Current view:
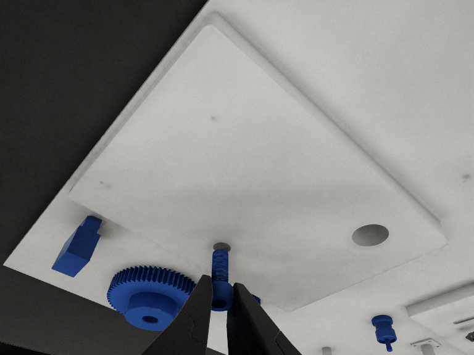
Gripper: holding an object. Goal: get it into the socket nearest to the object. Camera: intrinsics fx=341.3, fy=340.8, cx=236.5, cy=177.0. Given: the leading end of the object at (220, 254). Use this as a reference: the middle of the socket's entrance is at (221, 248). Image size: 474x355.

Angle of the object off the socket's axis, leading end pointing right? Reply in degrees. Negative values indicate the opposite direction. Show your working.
Leading end at (220, 254)
20 mm back along its center line: (219, 288)
If it were straight, that would be at (216, 289)
The difference has a component of 2.7 px right
At about 2.15 px/mm, that's 2.7 / 2.15 = 1.3 mm
Its rear end leans asin(1.3 / 20) = 4° that way, so its leading end points left
Final answer: -4
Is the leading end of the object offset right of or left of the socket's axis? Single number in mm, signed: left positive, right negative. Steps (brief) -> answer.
Leading end at (220, 254), socket at (221, 248)
Gap along the axis ≈ 3.6 mm
Pushed straight in, it lands at (221, 248)
Its miss has a component of 0.8 px left
Scale that way ≈ 1.93 px/mm
Offset = 0.8 / 1.93 = 0.4 mm
Final answer: 0.4
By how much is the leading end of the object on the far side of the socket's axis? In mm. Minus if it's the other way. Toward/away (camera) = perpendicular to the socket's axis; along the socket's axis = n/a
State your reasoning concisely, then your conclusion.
Leading end at (220, 254), socket at (221, 248)
Gap along the axis ≈ 3.6 mm
Pushed straight in, it lands at (221, 248)
Its miss has a component of 0.2 px away from the camera
Scale that way ≈ 1.15 px/mm
Offset = 0.2 / 1.15 = 0.2 mm
Final answer: 0.2
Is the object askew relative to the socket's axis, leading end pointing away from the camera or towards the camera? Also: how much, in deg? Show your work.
Leading end at (220, 254)
20 mm back along its center line: (219, 288)
If it were straight, that would be at (216, 289)
The difference has a component of 1.9 px towards the camera
At about 1.11 px/mm, that's 1.9 / 1.11 = 1.7 mm
Its rear end leans asin(1.7 / 20) = 5° that way, so its leading end points away from the camera
Final answer: 5° away
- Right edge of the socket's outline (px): (230, 248)
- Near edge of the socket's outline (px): (222, 242)
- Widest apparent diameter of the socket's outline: 17 px
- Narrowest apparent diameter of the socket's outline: 10 px
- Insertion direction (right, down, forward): [0.06, -0.67, 0.74]
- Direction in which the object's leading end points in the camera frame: [-0.02, -0.61, 0.79]
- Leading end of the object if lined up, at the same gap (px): (221, 253)
